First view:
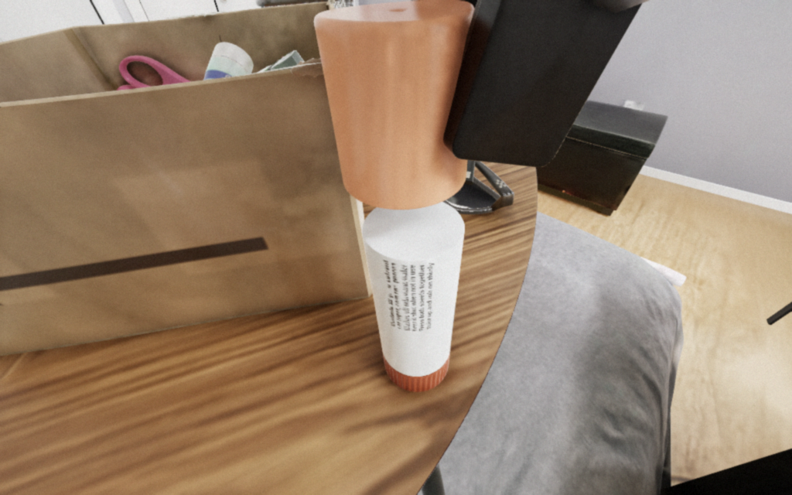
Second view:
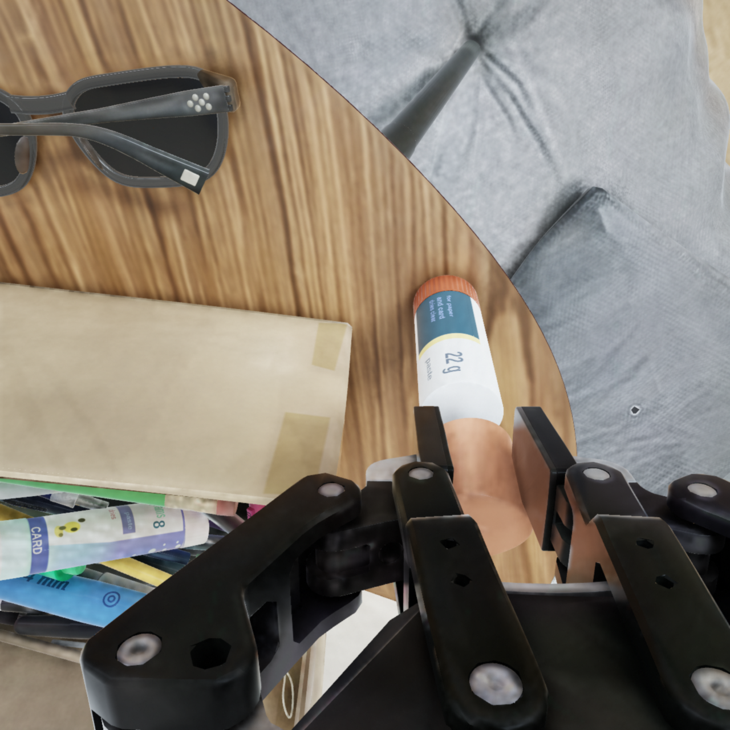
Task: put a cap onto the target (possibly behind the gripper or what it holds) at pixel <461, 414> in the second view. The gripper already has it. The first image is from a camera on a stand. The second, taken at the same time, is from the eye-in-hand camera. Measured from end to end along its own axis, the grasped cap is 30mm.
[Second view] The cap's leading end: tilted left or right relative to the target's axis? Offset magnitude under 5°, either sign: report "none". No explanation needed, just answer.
none
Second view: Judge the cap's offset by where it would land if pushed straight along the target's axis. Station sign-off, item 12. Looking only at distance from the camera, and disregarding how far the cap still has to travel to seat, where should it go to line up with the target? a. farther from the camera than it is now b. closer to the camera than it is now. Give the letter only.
b
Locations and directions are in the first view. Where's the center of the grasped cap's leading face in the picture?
(404, 174)
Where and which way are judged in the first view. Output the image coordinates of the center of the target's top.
(412, 224)
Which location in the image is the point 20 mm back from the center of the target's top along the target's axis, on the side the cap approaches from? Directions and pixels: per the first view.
(410, 152)
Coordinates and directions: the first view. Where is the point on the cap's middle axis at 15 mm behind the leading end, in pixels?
(401, 105)
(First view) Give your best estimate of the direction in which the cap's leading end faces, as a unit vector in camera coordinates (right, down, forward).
[0.05, 0.72, 0.69]
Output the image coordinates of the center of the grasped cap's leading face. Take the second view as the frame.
(466, 452)
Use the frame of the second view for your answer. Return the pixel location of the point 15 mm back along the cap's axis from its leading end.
(473, 488)
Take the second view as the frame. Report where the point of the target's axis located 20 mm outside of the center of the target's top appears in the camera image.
(467, 458)
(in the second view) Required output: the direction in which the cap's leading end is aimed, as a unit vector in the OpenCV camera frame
[0.02, -0.57, 0.82]
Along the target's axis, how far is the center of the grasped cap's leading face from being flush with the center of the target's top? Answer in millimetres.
15.3 mm
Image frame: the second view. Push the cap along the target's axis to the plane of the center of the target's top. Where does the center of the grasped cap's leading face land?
(462, 419)
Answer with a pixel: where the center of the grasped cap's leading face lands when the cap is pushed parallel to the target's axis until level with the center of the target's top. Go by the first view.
(406, 226)
